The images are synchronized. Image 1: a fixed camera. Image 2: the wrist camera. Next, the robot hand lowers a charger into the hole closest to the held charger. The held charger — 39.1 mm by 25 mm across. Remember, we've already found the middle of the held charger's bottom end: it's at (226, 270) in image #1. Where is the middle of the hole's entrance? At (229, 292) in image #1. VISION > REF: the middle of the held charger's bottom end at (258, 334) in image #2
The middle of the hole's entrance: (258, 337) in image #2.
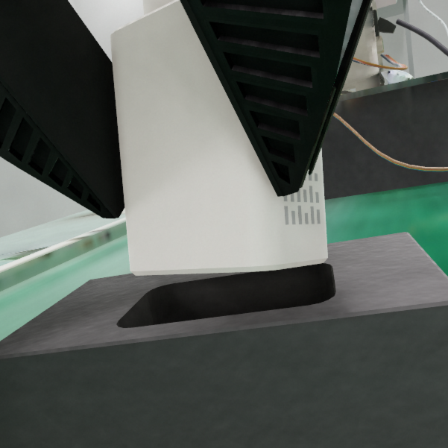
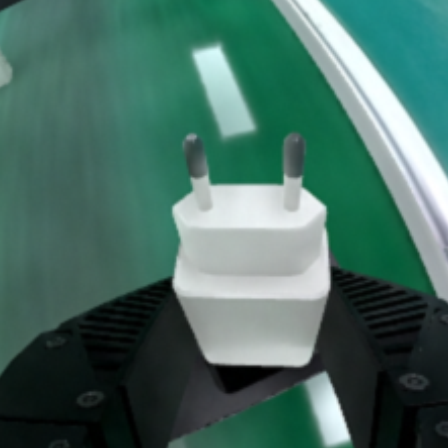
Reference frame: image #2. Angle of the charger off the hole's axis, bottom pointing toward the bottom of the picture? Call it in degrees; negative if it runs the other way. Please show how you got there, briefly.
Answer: Bottom at (258, 334)
50 mm back along its center line: (252, 258)
If it were straight, that would be at (255, 296)
The difference has a component of 40.4 px toward the top of the picture
At about 3.74 px/mm, that's 40.4 / 3.74 = 10.8 mm
Its top leans asin(10.8 / 50) = 12° that way, so its bottom points toward the bottom of the picture
Final answer: 12

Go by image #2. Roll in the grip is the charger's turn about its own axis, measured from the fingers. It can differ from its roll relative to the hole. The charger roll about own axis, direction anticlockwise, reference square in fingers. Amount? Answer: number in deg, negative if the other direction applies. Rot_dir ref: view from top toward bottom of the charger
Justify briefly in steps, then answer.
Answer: Across its bottom, its midline runs from (206, 333) to (310, 335)
Square in the fingers, that would run from (206, 337) to (310, 331)
So it's rolled about 5° clockwise
Final answer: -5

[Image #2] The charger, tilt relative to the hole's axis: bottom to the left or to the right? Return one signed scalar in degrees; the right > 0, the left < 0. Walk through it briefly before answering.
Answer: Bottom at (258, 334)
50 mm back along its center line: (252, 258)
If it were straight, that would be at (255, 296)
The difference has a component of 2.9 px to the left
At about 3.98 px/mm, that's 2.9 / 3.98 = 0.7 mm
Its top leans asin(0.7 / 50) = 1° that way, so its bottom points to the right
Final answer: 1

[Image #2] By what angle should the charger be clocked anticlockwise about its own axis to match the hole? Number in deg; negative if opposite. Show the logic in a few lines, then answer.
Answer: Across its bottom, its midline runs from (206, 333) to (310, 335)
Matched to the hole, that would run from (210, 355) to (304, 313)
So it's rolled about 28° clockwise
Final answer: 28

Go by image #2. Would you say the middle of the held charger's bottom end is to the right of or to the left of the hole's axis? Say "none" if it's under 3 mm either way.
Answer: none
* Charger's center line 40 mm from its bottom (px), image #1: (212, 79)
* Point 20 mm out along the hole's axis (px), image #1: (211, 201)
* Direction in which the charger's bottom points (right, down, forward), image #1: [0.07, 0.99, 0.07]
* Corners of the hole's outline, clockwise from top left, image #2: (189, 326), (292, 279), (328, 347), (221, 398)
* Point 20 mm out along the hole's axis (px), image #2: (257, 326)
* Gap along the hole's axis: 5.1 mm
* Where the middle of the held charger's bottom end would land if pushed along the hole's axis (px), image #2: (258, 337)
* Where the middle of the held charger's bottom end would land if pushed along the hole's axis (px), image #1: (230, 292)
